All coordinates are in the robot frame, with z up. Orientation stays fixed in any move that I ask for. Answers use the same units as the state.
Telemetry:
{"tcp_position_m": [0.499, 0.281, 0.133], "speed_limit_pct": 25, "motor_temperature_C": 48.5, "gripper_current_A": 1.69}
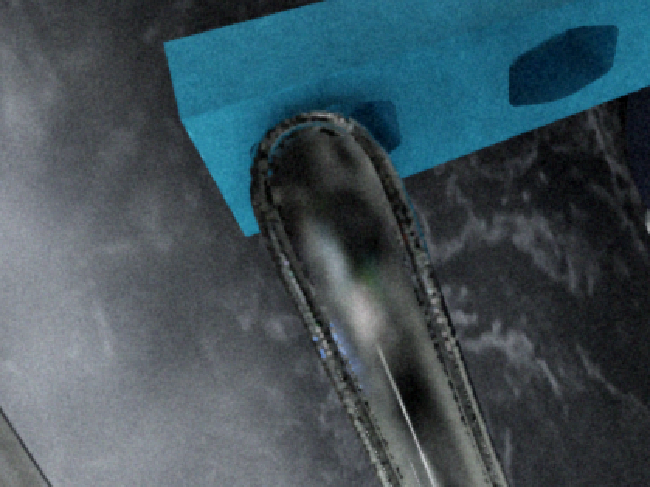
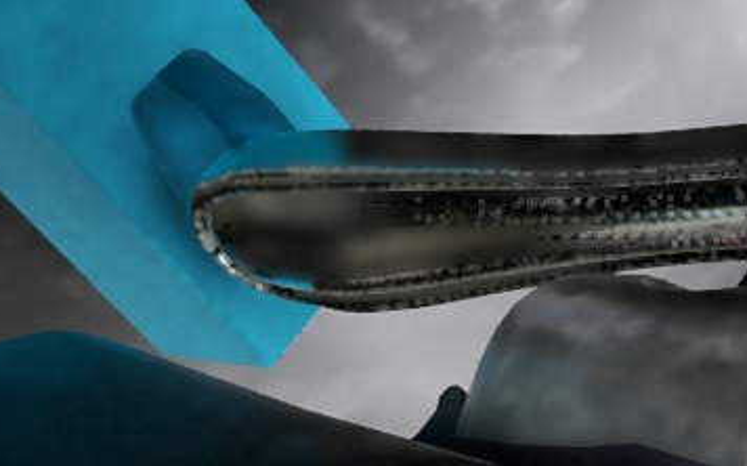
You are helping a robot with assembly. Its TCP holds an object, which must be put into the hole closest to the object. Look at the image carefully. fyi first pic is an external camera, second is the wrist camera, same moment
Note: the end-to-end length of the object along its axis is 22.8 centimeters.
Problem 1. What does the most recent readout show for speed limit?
25%
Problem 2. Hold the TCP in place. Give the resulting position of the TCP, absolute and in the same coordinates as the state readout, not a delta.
[0.499, 0.281, 0.133]
